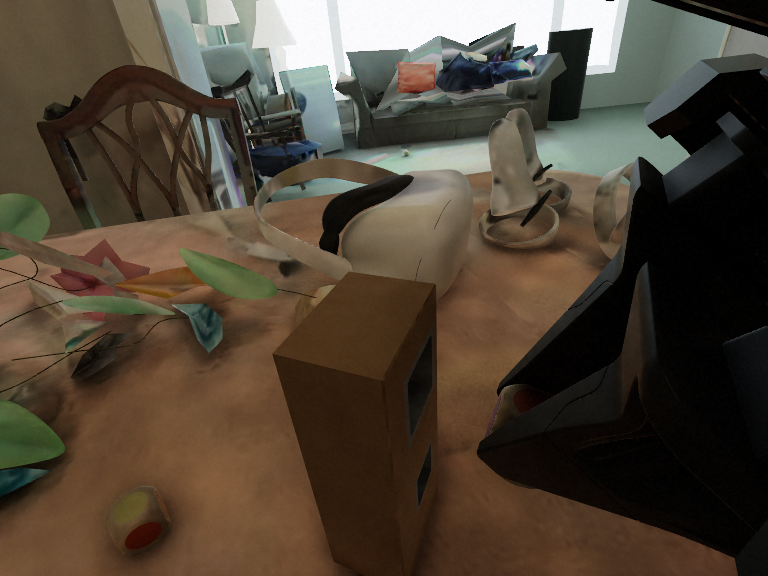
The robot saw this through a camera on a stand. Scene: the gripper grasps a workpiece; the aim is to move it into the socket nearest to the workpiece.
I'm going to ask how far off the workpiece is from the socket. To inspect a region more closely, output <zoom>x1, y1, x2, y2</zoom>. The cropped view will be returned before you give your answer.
<zoom>350, 310, 570, 530</zoom>
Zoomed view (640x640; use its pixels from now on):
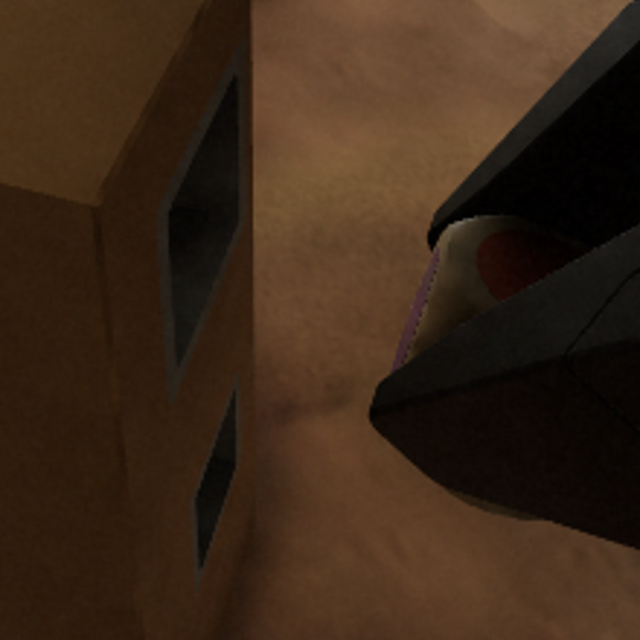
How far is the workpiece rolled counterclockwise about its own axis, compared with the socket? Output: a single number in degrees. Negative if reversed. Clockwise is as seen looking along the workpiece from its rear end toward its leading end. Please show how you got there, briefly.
Across its leading end, its midline runs from [383, 387] to [445, 240]
Matched to the socket, that would run from [386, 375] to [442, 252]
So it's rolled about 10° clockwise
Final answer: -10
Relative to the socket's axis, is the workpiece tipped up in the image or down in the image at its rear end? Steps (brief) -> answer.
Leading end at [413, 316]
10 mm back along its center line: [509, 358]
If it were straight, that would be at [514, 342]
The difference has a component of 17.1 px down in the image
At about 10.25 px/mm, that's 17.1 / 10.25 = 1.7 mm
Its rear end leans asin(1.7 / 10) = 10° that way, so its leading end points up in the image
Final answer: Down
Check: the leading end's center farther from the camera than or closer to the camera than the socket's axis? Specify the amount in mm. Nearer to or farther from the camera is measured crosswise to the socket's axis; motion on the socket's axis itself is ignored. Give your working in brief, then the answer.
Leading end at [413, 316], socket at [207, 217]
Gap along the axis ≈ 26.5 mm
Pushed straight in, it lands at [172, 255]
Its miss has a component of 26.0 px closer to the camera
Scale that way ≈ 2.08 px/mm
Offset = 26.0 / 2.08 = 12.5 mm
Final answer: 12.5 mm closer
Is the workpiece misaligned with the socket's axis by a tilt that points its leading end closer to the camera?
Yes
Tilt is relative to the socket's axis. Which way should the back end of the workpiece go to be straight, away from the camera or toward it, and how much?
Toward the camera, 7 degrees.
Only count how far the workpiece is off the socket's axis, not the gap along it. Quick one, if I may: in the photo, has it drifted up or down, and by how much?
Down, 5.2 mm
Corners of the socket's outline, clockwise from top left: [237, 67], [239, 219], [176, 373], [166, 213]
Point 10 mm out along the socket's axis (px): [287, 236]
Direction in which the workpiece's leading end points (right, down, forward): [-0.90, -0.33, 0.28]
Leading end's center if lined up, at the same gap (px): [428, 270]
